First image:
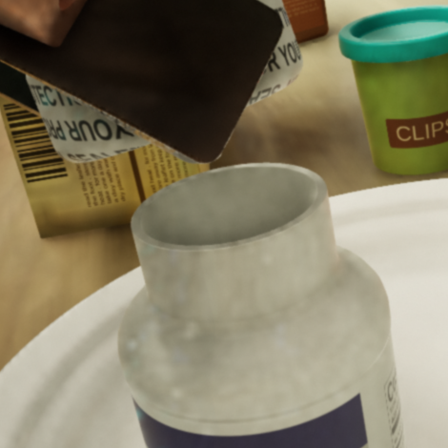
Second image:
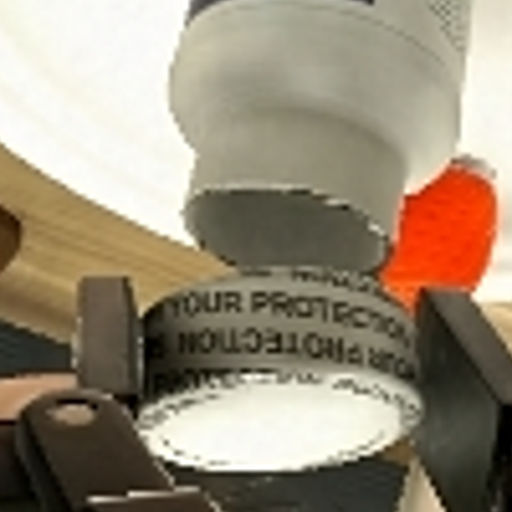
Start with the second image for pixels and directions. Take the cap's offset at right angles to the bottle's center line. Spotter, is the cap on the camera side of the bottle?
Yes

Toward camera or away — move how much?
4.0 mm away from the camera.

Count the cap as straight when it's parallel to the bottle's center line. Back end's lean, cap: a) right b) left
a

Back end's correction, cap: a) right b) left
b

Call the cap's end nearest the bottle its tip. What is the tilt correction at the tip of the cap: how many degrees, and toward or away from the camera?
3° toward the camera
